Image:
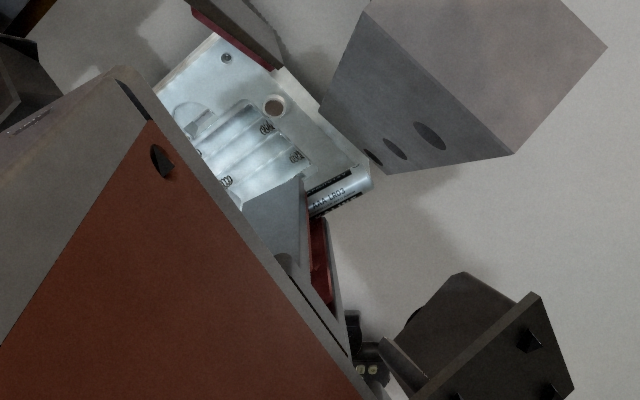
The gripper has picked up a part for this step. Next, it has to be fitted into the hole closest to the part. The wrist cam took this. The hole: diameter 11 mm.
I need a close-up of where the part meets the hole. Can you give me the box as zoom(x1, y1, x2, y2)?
zoom(270, 120, 450, 300)
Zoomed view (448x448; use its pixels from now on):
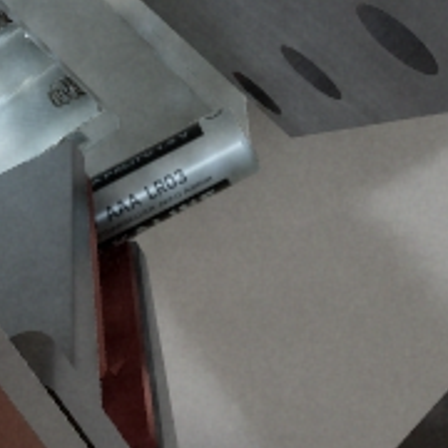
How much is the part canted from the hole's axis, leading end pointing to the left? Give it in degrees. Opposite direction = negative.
-21
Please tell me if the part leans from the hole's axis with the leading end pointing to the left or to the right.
right
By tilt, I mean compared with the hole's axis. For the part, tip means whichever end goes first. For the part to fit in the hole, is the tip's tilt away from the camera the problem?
No
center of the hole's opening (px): (310, 72)
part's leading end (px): (247, 136)
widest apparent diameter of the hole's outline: 80 px
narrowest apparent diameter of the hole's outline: 18 px
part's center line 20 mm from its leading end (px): (118, 203)
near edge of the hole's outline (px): (316, 65)
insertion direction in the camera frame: [0.67, -0.74, 0.04]
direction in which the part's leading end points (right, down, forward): [0.88, -0.46, -0.13]
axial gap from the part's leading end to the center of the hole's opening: 12.3 mm
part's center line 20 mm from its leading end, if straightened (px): (149, 245)
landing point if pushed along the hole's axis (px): (307, 69)
